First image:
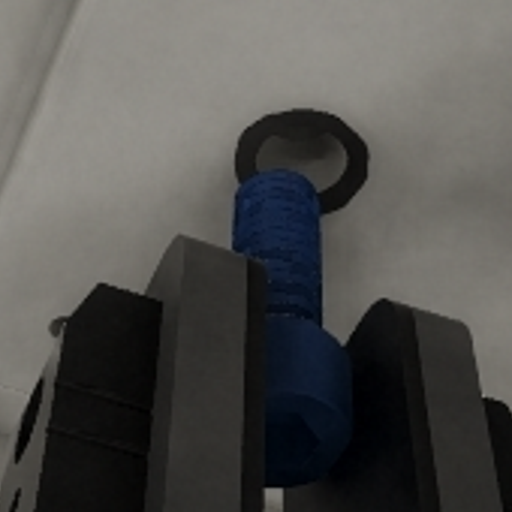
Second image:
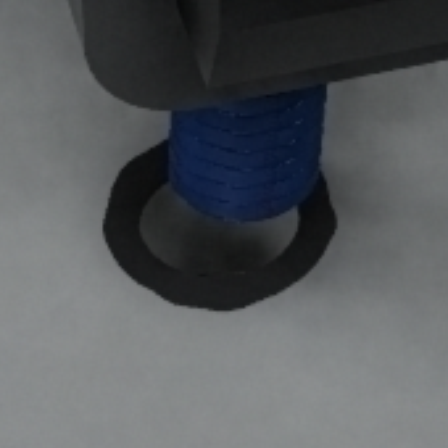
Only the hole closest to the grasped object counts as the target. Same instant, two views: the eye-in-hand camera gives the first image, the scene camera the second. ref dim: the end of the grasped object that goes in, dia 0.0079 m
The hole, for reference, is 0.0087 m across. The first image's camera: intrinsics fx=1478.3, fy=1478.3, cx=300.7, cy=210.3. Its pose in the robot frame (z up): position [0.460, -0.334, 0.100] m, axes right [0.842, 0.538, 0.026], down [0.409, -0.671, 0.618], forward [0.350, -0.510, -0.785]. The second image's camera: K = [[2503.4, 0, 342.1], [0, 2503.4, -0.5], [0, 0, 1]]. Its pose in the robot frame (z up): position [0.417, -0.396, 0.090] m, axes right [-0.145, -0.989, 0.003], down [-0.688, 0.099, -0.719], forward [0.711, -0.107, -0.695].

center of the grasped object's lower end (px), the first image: [276, 201]
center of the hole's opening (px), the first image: [301, 164]
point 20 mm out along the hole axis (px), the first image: [308, 305]
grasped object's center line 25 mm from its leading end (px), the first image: [274, 414]
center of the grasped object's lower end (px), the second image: [243, 169]
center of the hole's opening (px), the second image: [218, 214]
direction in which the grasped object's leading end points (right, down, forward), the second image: [-0.08, 0.74, 0.67]
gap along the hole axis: 5.8 mm
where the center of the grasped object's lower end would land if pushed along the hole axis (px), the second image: [246, 241]
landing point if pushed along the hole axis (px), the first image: [276, 164]
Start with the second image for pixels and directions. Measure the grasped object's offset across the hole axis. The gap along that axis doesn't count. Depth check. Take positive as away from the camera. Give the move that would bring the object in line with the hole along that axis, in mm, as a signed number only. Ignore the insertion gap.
+2.0
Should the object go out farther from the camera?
Yes
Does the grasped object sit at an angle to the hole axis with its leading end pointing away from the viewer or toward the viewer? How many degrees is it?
toward, 2°
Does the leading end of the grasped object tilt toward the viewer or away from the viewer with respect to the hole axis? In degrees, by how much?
toward, 2°
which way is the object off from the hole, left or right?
right
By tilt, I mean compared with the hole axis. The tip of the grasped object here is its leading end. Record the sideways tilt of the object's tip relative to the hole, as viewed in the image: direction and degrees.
Left, 4°
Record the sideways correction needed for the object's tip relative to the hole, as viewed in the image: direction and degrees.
Right, 4°
